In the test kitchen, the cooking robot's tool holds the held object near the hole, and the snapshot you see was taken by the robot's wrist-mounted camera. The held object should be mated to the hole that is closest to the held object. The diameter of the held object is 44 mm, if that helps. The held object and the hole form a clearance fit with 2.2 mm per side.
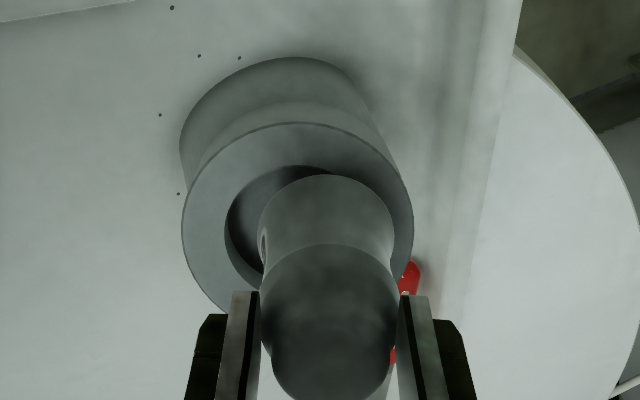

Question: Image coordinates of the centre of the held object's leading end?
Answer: (325, 236)

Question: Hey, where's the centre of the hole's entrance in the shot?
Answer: (298, 235)

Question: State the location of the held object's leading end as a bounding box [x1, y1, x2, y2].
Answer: [257, 173, 393, 295]

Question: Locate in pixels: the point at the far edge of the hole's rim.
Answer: (302, 300)

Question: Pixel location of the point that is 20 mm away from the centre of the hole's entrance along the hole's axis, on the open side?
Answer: (298, 261)

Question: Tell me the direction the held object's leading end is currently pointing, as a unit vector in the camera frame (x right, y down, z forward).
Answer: [-0.01, -0.39, 0.92]

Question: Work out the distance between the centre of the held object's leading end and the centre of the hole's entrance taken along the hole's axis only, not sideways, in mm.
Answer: 3.6

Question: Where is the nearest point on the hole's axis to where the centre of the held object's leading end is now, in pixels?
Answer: (298, 239)

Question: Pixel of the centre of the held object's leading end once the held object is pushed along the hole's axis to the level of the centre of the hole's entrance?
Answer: (325, 232)

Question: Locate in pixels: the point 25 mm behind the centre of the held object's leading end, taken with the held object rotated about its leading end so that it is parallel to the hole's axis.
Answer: (329, 271)

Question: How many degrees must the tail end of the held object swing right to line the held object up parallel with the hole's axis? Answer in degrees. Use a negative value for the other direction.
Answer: 1

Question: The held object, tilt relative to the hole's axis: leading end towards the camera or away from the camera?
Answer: Towards

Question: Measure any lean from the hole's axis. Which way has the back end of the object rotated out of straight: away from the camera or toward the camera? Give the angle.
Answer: Away from the camera, 2°

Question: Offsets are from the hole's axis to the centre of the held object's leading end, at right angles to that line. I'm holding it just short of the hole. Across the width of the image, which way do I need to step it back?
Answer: To the left.

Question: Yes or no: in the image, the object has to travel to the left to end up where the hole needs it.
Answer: Yes
